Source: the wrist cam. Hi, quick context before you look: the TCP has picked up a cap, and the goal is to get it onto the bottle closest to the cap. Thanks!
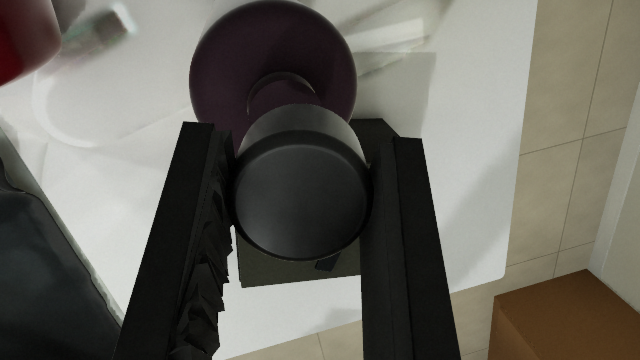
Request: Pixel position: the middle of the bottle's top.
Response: (286, 117)
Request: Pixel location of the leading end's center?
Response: (301, 163)
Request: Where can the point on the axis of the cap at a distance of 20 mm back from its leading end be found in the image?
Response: (300, 198)
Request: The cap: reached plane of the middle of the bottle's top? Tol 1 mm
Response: No
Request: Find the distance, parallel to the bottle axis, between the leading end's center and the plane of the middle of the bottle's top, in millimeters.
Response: 32.7 mm
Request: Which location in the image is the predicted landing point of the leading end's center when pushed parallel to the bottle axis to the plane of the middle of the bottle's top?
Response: (286, 121)
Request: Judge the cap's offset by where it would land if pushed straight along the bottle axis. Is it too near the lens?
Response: No
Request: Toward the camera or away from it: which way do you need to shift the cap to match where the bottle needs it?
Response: Toward
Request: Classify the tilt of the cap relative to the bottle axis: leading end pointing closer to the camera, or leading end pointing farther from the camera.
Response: Farther
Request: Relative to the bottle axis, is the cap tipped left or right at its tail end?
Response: Left
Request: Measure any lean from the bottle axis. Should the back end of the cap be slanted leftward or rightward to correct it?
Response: It should be slanted rightward.
